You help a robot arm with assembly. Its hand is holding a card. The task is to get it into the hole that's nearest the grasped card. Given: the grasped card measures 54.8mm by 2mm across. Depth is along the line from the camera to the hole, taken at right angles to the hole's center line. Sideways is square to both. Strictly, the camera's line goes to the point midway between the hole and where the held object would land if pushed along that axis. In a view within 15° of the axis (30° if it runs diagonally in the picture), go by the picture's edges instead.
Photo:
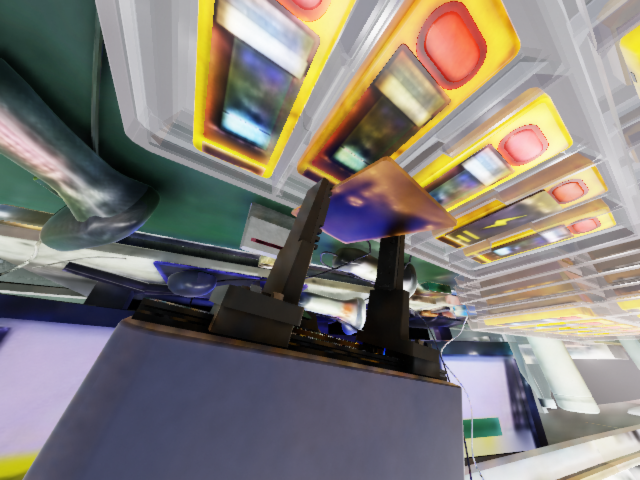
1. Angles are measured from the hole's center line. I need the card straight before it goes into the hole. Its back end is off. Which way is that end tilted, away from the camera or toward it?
Toward the camera.
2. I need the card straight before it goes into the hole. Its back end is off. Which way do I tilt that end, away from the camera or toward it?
Away from the camera.
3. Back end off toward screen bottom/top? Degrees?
Toward screen bottom, 4°
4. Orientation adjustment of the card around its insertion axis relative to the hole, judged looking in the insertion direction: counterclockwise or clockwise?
counterclockwise
